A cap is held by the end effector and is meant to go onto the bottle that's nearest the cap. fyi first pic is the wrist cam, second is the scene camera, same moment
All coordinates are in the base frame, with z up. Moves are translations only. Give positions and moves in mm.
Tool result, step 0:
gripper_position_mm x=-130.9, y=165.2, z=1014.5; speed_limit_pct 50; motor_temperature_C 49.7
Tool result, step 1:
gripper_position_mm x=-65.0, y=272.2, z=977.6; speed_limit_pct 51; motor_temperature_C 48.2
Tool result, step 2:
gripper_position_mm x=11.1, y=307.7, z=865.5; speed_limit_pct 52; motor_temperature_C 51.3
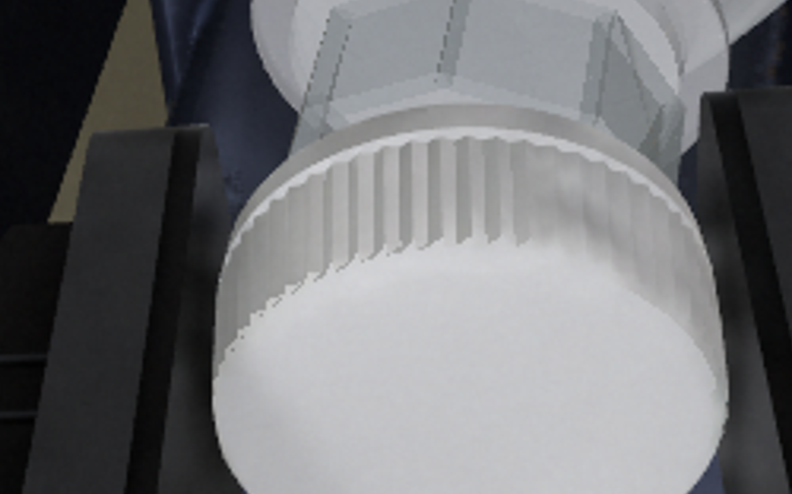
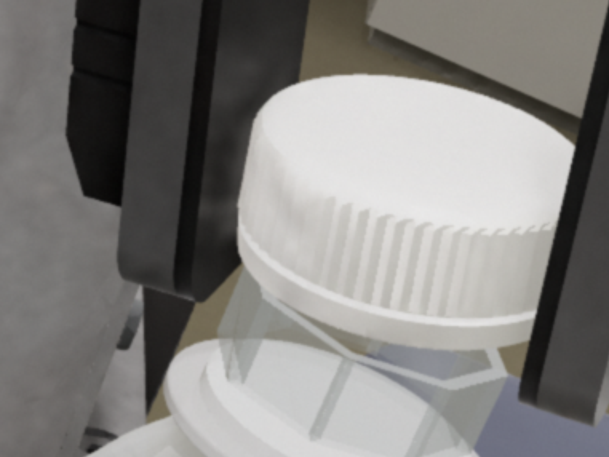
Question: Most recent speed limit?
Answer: 52%

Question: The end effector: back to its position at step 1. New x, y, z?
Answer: x=-65.0, y=272.2, z=977.6

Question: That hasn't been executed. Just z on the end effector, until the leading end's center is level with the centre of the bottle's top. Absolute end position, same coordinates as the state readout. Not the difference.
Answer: x=11.1, y=307.7, z=861.7

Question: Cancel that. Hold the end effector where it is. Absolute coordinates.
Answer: x=11.1, y=307.7, z=865.5
